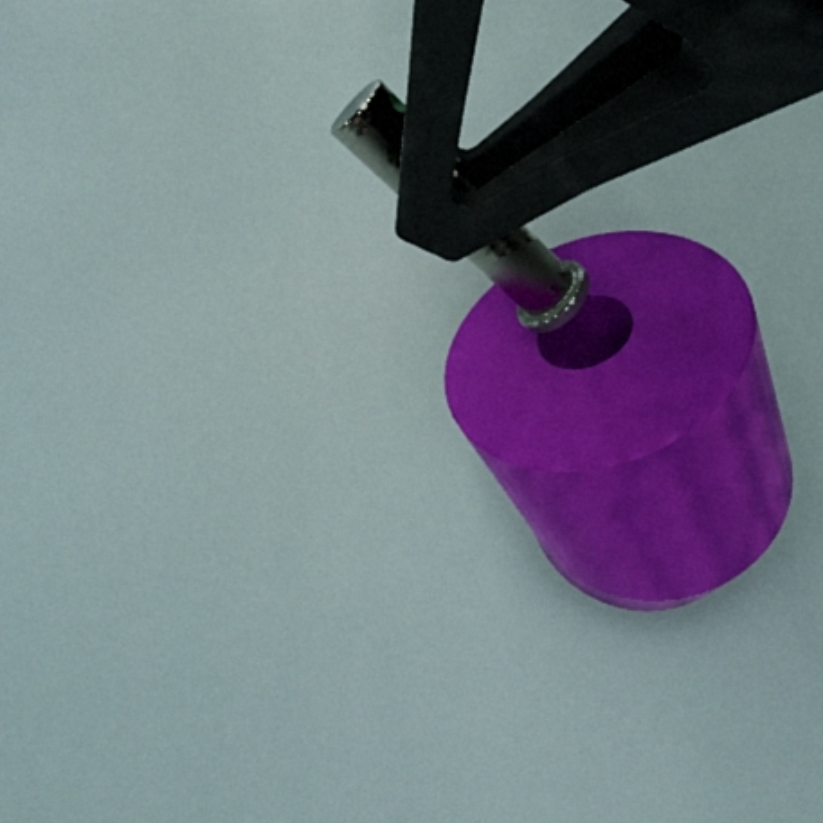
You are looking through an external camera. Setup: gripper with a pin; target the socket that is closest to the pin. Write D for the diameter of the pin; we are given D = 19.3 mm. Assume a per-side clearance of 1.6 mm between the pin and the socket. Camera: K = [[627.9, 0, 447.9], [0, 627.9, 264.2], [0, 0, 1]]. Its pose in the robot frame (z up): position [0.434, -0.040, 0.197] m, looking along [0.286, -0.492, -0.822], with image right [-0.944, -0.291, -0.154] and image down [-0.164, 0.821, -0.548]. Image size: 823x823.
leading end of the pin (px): (556, 300)
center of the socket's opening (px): (583, 330)
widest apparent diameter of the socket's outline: 100 px
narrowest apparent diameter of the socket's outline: 68 px
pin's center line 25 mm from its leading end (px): (487, 233)
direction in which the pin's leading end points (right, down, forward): [0.68, 0.60, 0.42]
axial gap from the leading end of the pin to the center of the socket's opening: 4.8 mm
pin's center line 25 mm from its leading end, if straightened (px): (517, 218)
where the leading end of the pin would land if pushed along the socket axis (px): (563, 314)
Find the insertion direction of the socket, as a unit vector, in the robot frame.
[-0.37, 0.21, -0.90]
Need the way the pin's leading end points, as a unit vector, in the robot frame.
[-0.62, 0.09, -0.78]
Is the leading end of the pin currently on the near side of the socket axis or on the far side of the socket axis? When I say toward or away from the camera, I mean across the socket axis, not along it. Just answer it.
far side
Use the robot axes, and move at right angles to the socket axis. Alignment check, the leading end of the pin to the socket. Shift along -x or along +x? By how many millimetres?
5.6 mm -x
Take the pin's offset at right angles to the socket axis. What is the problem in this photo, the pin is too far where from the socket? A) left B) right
A
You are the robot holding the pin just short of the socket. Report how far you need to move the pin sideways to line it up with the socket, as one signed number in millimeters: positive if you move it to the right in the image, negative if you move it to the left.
+2.5 mm
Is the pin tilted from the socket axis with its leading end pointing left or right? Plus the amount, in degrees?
17 degrees right
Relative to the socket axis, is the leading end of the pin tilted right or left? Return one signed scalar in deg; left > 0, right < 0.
-17
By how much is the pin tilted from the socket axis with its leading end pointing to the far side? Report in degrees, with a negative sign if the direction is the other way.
-4
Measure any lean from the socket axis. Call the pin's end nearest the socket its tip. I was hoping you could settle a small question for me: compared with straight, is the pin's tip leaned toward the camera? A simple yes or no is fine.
Yes
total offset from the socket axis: 8.4 mm
